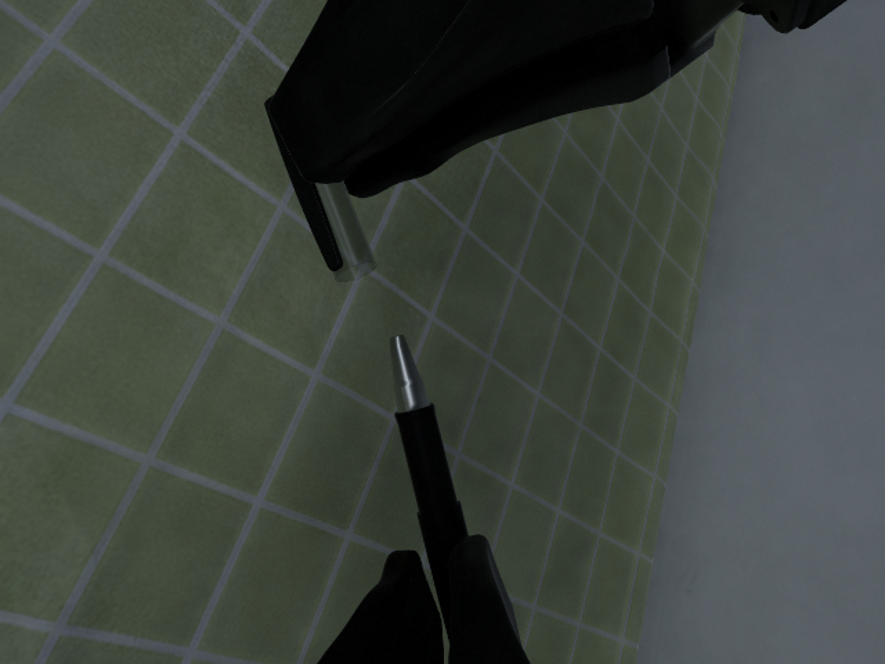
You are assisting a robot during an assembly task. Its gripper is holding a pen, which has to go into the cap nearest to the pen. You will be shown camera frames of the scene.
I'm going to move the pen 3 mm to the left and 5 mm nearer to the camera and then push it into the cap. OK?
Not yet. That move goes the wrong way. Swing the pen's back end 8° to the right and 10° nearer to the camera, pivoting on its leading end. Move the pen 3 mm to the left and 5 mm further from the camera. Then push it straight in.
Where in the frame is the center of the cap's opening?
[356, 272]
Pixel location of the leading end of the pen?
[396, 335]
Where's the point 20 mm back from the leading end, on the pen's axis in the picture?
[419, 429]
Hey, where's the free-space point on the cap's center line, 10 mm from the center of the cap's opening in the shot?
[372, 314]
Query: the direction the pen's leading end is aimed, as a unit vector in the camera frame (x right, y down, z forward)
[-0.24, -0.97, 0.00]
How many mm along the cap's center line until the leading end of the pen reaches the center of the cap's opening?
17 mm
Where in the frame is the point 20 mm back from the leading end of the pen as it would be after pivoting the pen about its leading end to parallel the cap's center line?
[432, 426]
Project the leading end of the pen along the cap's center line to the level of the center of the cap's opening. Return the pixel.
[366, 261]
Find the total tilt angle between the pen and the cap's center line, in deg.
13
